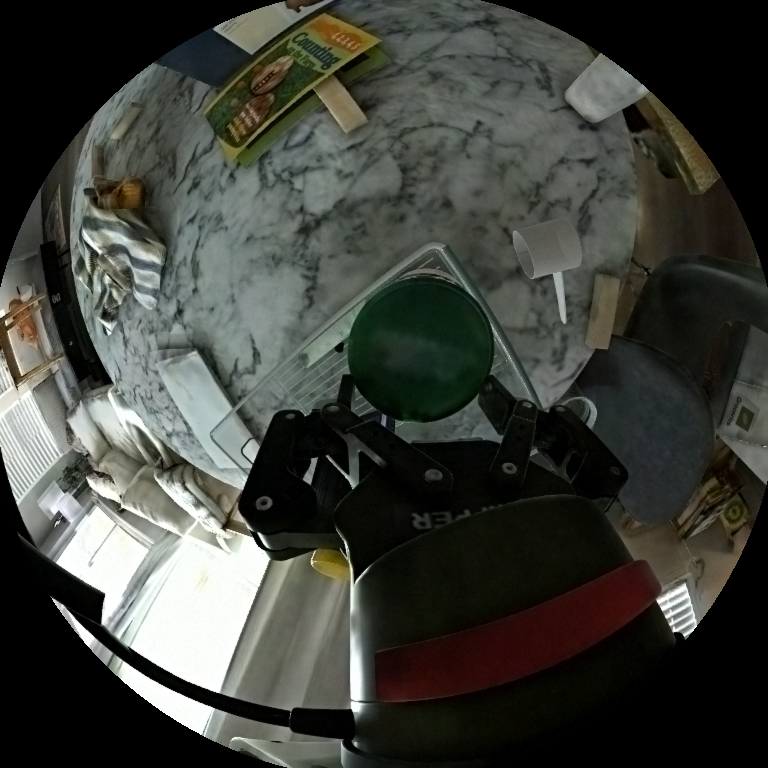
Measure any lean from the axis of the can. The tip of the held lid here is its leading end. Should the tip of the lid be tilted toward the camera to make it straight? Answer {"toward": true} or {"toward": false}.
{"toward": true}

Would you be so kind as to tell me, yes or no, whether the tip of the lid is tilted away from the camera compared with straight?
Yes

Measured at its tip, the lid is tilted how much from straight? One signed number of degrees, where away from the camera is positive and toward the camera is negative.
+8°

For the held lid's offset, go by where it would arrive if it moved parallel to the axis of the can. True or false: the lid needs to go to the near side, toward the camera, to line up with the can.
False

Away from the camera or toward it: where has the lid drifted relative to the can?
Toward it

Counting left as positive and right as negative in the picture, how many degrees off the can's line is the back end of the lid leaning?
-12°
